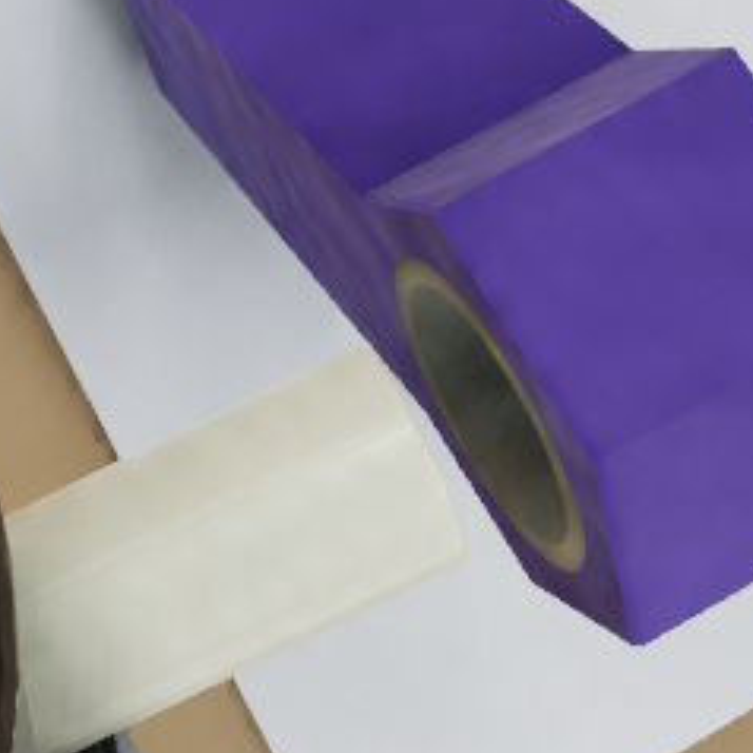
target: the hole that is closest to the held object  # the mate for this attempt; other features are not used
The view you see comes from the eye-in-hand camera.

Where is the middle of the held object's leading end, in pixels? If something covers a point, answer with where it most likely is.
(414, 451)

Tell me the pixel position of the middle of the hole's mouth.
(486, 415)

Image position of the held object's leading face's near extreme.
(428, 443)

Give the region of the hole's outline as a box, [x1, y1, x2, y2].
[410, 283, 567, 545]

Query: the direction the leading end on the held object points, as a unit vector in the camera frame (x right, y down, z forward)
[0.90, -0.44, 0.04]

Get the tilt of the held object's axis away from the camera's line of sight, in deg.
83 degrees

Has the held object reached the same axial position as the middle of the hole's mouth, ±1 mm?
no

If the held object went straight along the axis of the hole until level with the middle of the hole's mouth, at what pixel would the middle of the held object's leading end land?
(531, 387)

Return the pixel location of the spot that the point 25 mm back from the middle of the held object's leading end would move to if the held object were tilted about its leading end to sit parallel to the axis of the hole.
(65, 645)

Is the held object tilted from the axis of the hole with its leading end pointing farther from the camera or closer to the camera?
closer

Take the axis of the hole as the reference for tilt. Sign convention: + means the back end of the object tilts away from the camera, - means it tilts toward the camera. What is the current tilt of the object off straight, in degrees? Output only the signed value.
+4

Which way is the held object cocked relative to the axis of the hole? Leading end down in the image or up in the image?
down

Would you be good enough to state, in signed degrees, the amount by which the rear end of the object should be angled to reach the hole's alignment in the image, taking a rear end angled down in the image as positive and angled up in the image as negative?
+3°

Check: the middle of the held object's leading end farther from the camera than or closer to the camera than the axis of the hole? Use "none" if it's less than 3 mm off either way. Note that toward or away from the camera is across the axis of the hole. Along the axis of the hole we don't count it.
closer

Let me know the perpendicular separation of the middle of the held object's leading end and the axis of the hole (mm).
14 mm
